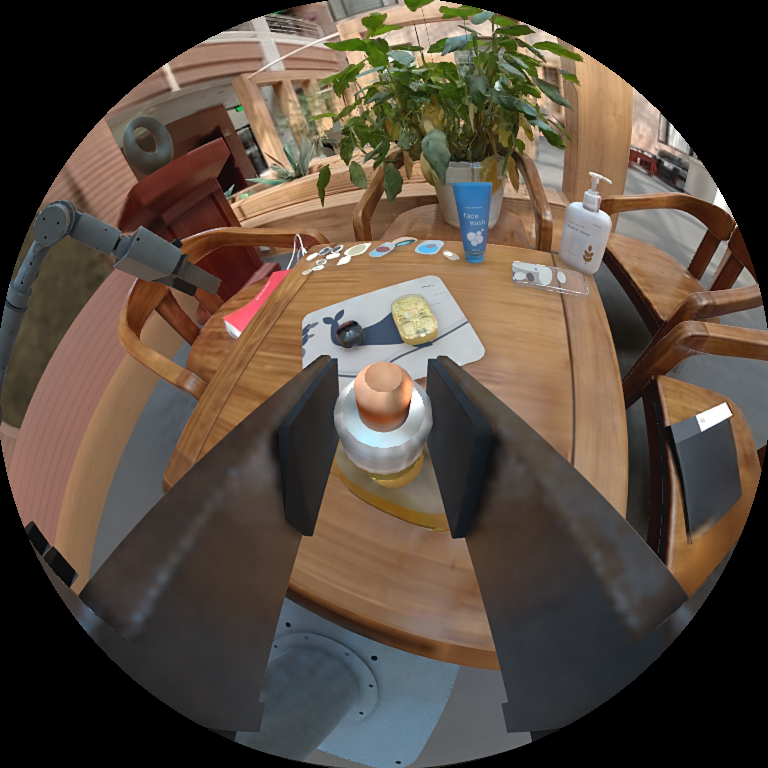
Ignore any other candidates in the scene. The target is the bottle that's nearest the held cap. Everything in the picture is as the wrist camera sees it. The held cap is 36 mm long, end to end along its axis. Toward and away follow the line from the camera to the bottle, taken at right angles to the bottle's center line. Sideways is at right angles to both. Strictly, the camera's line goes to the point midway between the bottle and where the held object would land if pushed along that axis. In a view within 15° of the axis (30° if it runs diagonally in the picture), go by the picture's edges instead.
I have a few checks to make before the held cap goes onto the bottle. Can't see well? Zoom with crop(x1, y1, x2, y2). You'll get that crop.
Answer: crop(310, 340, 470, 500)
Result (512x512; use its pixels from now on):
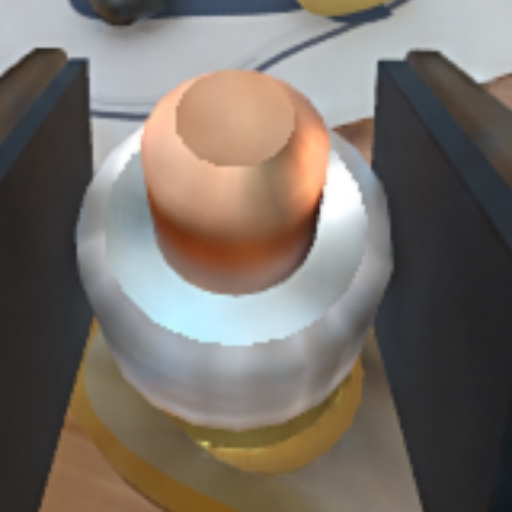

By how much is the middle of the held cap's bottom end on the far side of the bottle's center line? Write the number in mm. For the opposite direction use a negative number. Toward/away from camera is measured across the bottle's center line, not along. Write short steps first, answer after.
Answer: Leading end at x=235, y=298, bottle at x=246, y=347
Gap along the axis ≈ 5.9 mm
Pushed straight on, it lands at x=246, y=316
Its miss has a component of 26.1 px away from the camera
Scale that way ≈ 7.69 px/mm
Offset = 26.1 / 7.69 = 3.4 mm
So: 3.4

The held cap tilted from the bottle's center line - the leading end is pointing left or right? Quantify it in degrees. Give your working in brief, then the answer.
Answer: Leading end at x=235, y=298
30 mm back along its center line: x=235, y=158
If it were straight, that would be at x=157, y=166
The difference has a component of 69.7 px right
At about 11.94 px/mm, that's 69.7 / 11.94 = 5.8 mm
Its top leans asin(5.8 / 30) = 11° that way, so its leading end points left
So: Left, 11 degrees
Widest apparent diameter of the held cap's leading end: 270 px
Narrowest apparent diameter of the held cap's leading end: 246 px
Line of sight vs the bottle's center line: 22 degrees
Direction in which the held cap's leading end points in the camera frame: [0.00, 0.55, 0.84]
